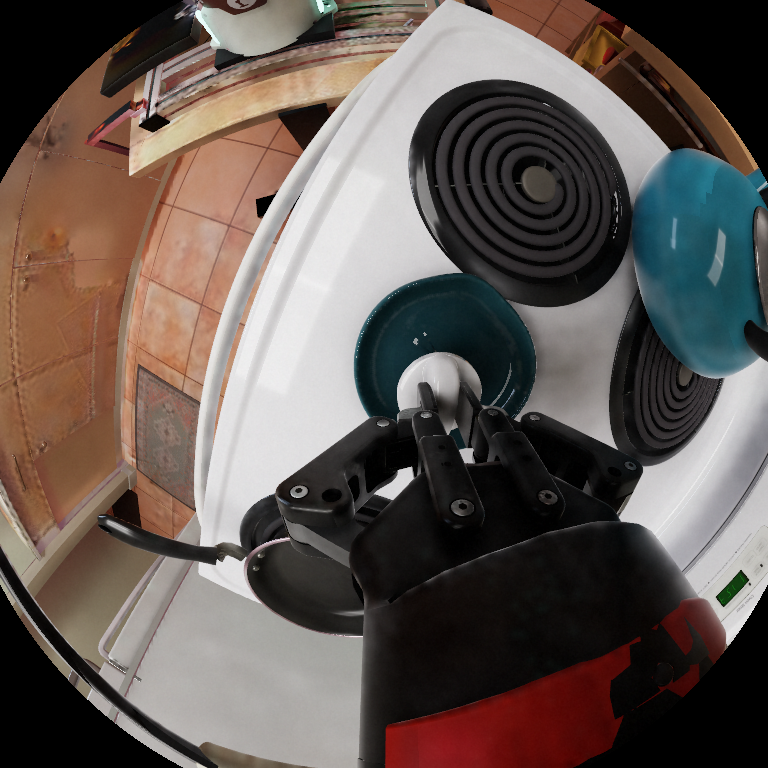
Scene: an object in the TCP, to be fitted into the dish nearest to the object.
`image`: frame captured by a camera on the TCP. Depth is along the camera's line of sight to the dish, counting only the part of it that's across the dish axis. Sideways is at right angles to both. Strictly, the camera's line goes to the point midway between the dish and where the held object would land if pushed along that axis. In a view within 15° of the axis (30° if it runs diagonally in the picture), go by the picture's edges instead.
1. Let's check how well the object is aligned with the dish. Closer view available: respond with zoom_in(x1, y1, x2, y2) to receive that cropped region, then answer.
zoom_in(200, 230, 520, 550)
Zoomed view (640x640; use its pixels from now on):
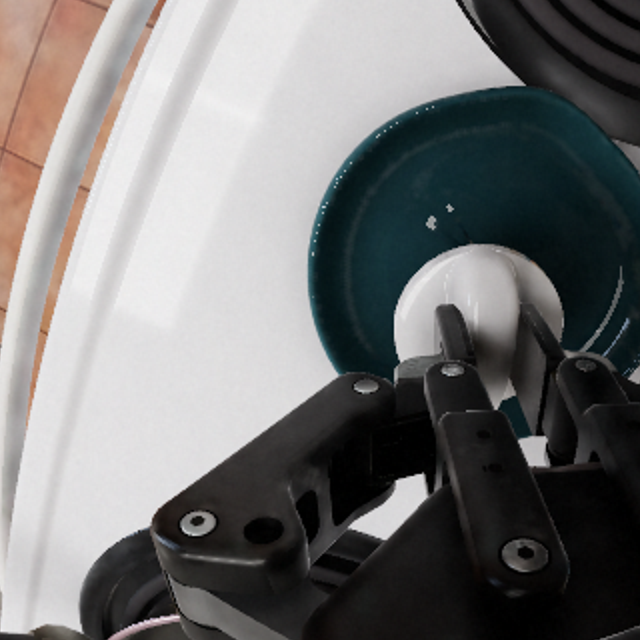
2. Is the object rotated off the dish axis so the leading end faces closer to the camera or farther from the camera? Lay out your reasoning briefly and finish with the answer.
Leading end at (477, 324)
20 mm back along its center line: (490, 355)
If it were straight, that would be at (488, 351)
The difference has a component of 4.5 px farther from the camera
At about 3.33 px/mm, that's 4.5 / 3.33 = 1.4 mm
Its tail end leans asin(1.4 / 20) = 4° that way, so its leading end points closer to the camera
Final answer: closer
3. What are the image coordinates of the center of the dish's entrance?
(501, 284)
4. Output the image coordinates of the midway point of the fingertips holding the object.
(481, 336)
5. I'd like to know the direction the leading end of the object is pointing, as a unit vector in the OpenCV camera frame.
[-0.01, -0.39, 0.92]
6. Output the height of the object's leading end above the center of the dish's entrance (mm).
21.2 mm
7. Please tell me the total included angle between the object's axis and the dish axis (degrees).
4°
